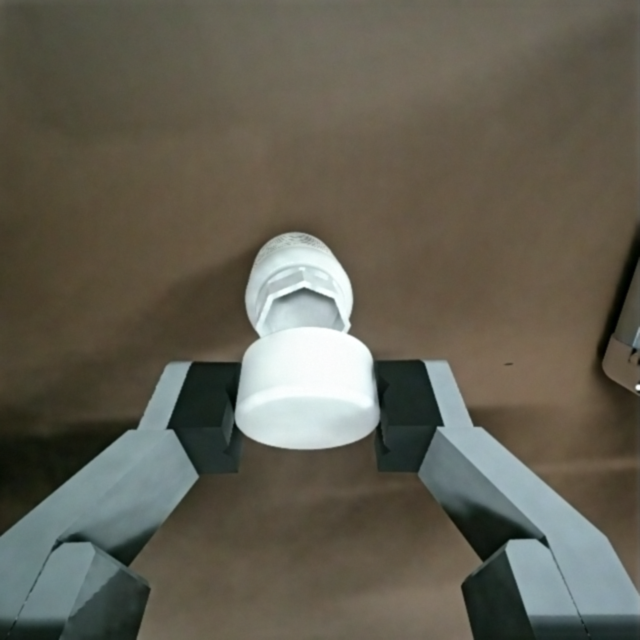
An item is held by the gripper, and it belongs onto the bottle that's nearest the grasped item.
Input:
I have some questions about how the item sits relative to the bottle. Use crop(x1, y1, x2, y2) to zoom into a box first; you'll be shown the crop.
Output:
crop(200, 240, 450, 490)
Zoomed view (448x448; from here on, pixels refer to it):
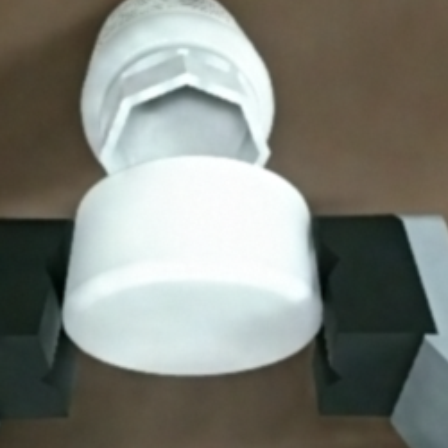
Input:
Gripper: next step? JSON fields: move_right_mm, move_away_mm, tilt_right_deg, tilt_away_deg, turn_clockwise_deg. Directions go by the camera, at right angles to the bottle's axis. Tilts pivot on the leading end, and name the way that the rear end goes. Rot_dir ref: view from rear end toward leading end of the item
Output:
{"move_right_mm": 0.5, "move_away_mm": -4.7, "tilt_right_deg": 7, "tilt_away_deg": -27, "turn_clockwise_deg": 0}
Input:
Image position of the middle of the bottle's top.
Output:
(186, 155)
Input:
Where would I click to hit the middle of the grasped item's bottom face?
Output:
(193, 225)
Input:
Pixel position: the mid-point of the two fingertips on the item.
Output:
(195, 240)
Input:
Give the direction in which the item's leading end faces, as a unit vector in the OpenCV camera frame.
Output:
[-0.02, -0.77, 0.64]
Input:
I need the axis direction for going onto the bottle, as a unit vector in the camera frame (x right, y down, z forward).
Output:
[-0.11, -0.38, 0.92]
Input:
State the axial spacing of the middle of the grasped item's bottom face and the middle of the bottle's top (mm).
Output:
12
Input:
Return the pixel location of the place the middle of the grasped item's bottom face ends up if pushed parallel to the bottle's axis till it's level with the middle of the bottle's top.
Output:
(187, 185)
